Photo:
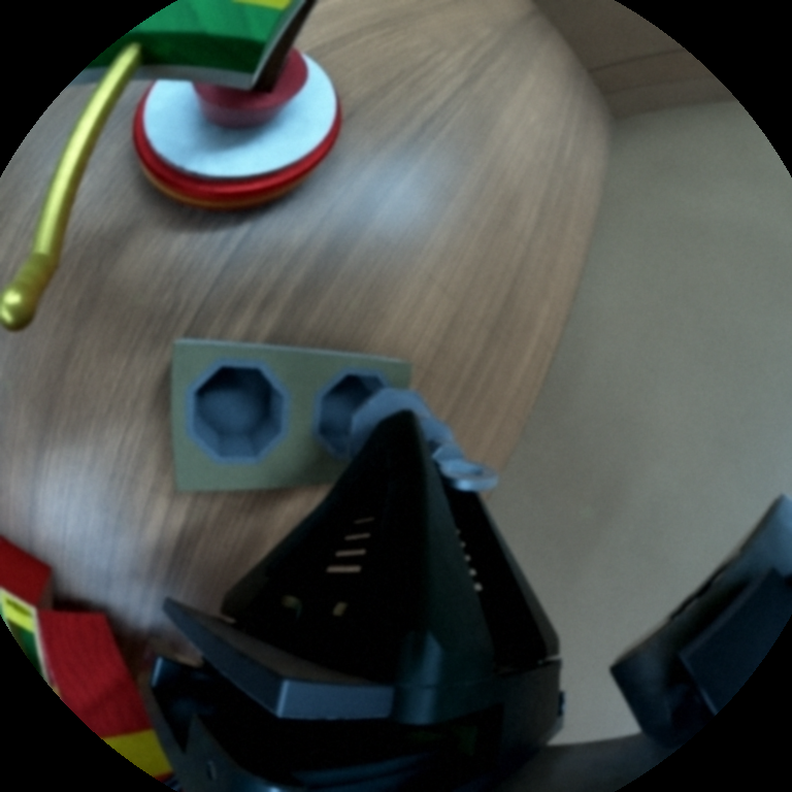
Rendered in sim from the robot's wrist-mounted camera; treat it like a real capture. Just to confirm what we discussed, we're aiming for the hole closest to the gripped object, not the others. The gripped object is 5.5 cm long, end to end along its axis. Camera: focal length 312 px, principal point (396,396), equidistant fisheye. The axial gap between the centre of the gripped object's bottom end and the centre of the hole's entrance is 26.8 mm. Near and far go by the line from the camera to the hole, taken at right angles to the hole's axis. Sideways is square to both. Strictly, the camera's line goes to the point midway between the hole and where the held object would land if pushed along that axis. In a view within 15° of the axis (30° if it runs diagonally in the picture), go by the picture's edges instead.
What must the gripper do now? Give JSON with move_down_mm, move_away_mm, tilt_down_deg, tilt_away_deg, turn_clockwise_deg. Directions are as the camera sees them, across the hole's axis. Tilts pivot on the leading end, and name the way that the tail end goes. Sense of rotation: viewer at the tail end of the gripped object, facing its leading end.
{"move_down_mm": -0.1, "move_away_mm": -2.3, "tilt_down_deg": 1, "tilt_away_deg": 5, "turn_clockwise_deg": 0}

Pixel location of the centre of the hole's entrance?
(357,415)

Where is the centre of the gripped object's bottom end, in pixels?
(390,434)

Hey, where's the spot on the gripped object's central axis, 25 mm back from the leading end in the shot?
(425,453)

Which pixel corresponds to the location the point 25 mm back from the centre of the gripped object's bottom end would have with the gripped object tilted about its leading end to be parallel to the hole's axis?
(429,456)

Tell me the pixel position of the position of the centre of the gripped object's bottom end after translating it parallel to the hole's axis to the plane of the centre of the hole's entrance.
(361,417)
